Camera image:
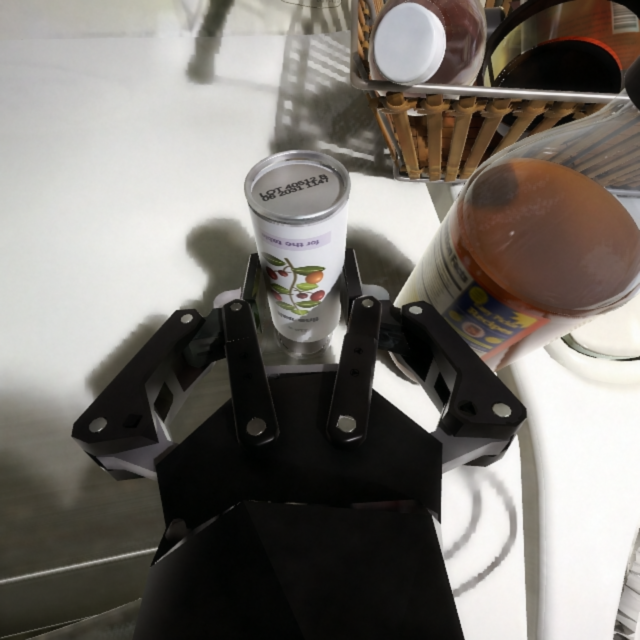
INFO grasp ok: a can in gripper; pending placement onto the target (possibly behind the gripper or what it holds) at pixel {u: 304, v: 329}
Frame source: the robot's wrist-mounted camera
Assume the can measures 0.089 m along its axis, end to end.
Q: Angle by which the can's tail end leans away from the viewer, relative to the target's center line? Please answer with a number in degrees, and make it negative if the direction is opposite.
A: 8
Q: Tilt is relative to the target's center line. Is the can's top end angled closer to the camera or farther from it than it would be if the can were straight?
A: It's angled farther from the camera.
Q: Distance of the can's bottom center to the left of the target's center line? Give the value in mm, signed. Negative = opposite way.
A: 0.1
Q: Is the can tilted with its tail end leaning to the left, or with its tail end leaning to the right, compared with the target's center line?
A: Left
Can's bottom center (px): (306, 312)
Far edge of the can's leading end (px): (310, 285)
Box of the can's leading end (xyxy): [271, 285, 340, 342]
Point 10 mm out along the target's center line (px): (305, 323)
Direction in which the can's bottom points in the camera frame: [0.01, 0.54, 0.84]
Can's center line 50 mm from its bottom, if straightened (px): (311, 267)
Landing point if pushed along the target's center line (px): (303, 329)
